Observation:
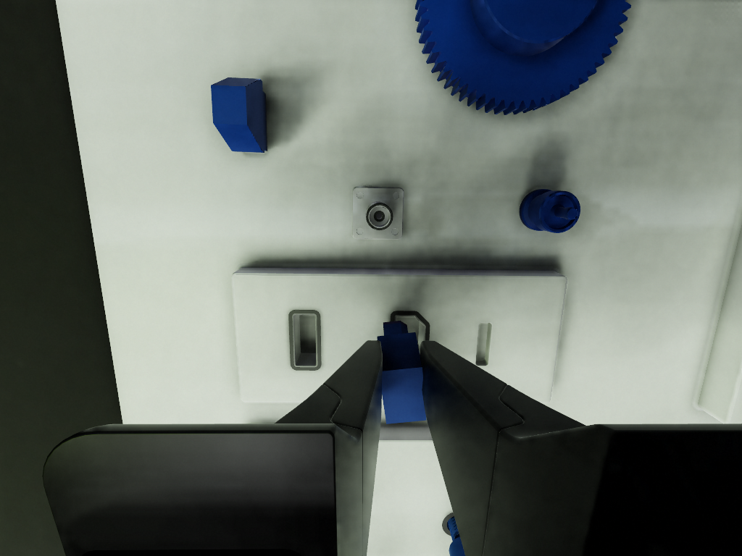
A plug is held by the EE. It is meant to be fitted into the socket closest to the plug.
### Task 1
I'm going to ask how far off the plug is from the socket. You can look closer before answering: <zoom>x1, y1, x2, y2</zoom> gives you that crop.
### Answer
<zoom>320, 270, 460, 410</zoom>
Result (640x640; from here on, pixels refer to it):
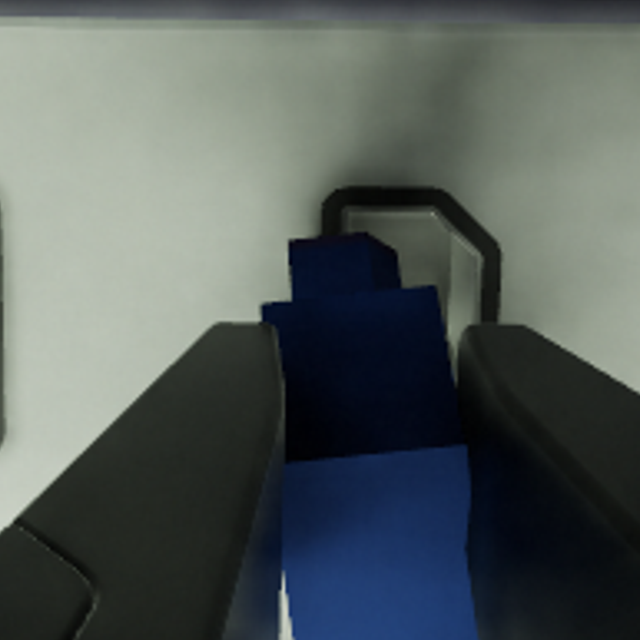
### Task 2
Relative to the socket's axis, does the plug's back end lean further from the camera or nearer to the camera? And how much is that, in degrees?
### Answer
further, 14°
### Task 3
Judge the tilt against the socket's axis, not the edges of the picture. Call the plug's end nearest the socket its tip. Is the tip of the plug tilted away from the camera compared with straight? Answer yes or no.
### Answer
no
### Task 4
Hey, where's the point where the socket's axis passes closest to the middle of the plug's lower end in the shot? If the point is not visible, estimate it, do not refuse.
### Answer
[408, 336]
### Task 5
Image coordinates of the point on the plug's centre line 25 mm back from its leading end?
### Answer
[379, 567]
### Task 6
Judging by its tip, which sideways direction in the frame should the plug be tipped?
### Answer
Left
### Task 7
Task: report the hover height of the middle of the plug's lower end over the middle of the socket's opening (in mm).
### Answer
2.6 mm
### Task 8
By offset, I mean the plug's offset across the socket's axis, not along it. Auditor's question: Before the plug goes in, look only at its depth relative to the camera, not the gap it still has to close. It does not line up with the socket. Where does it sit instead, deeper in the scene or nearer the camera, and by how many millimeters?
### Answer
Nearer the camera, 2.2 mm
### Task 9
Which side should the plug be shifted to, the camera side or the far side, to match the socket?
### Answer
The far side, 2.2 mm.
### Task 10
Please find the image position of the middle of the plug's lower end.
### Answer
[350, 323]
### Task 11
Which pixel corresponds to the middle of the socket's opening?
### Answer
[404, 322]
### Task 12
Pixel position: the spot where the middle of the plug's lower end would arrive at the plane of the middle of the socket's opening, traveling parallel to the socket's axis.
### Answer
[347, 309]
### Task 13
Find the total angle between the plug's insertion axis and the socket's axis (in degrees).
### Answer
15°
